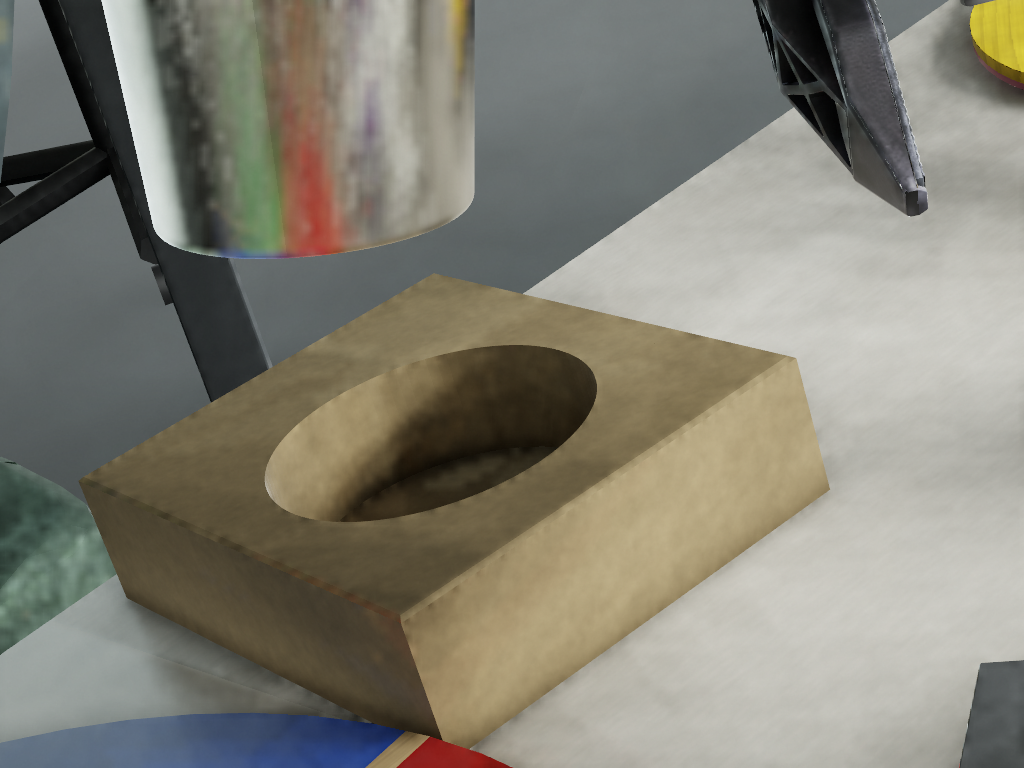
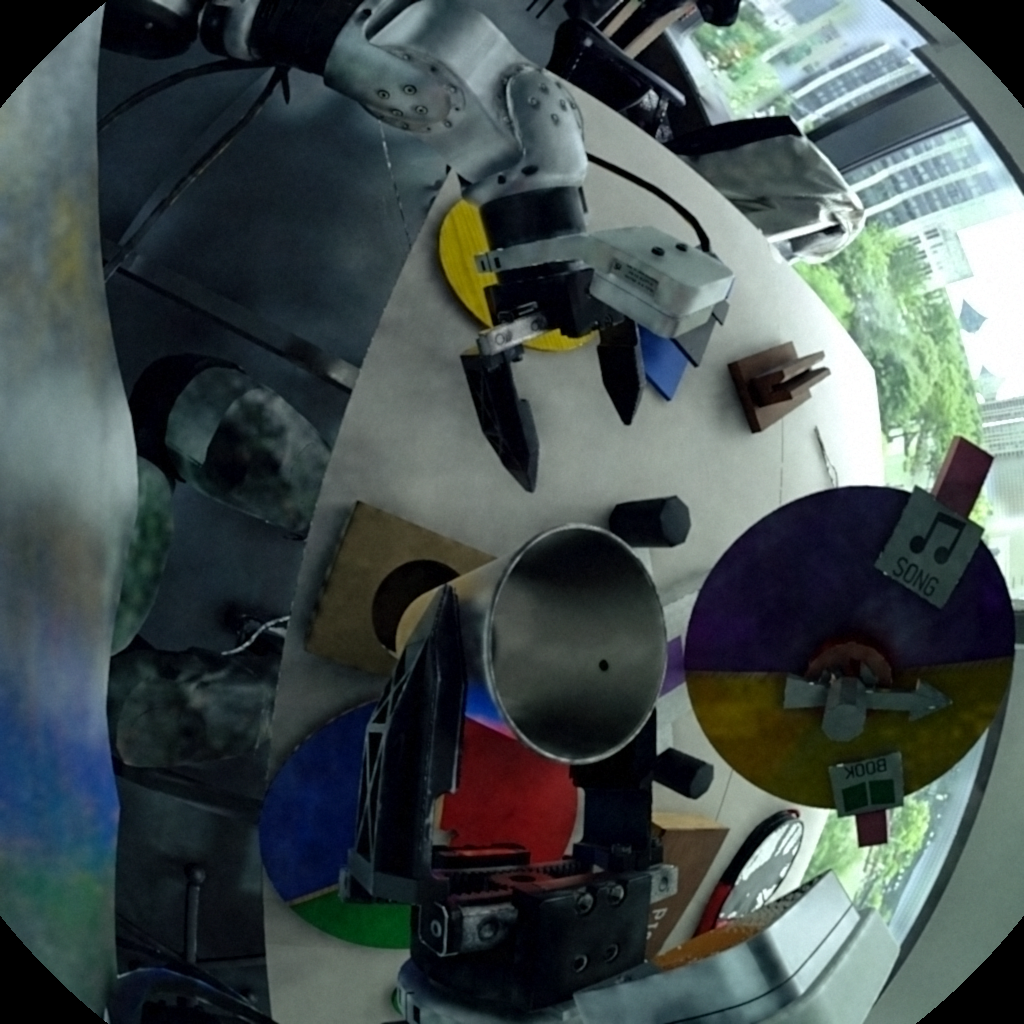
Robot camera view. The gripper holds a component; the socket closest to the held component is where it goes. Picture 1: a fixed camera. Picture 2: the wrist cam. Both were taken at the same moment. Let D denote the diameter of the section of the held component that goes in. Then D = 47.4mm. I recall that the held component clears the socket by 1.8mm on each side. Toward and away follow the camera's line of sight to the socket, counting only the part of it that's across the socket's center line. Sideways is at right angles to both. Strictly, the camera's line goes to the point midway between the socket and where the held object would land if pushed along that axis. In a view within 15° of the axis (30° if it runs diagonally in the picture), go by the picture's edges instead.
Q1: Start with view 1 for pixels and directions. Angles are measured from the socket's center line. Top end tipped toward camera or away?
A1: away

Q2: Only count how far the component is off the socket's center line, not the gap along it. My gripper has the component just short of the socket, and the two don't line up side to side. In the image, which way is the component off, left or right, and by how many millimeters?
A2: Left, 6 mm

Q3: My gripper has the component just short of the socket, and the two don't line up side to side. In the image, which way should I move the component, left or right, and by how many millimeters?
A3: Right, 6 mm

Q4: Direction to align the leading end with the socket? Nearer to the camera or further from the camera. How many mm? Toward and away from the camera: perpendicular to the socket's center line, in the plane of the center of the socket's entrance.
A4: Further, 4 mm

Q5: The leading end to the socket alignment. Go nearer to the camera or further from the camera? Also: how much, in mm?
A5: Further, 4 mm

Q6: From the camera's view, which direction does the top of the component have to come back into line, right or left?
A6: Left
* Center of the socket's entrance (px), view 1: (429, 428)
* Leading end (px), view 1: (315, 214)
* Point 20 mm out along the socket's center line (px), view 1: (389, 308)
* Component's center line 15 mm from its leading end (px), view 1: (303, 108)
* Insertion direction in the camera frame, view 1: [0.28, 0.87, 0.41]
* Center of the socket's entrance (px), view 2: (424, 612)
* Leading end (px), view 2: (448, 644)
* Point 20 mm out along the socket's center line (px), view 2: (437, 619)
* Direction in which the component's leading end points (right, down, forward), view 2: [-0.55, 0.24, 0.80]
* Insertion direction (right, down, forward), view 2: [-0.46, 0.06, 0.89]
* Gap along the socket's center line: 39 mm
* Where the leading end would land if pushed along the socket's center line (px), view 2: (421, 627)
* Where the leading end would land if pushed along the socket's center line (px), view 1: (397, 452)

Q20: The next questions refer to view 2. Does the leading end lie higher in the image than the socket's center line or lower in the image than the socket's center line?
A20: Lower

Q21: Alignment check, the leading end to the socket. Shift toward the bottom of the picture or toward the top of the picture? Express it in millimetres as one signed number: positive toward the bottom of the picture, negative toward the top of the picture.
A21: -7
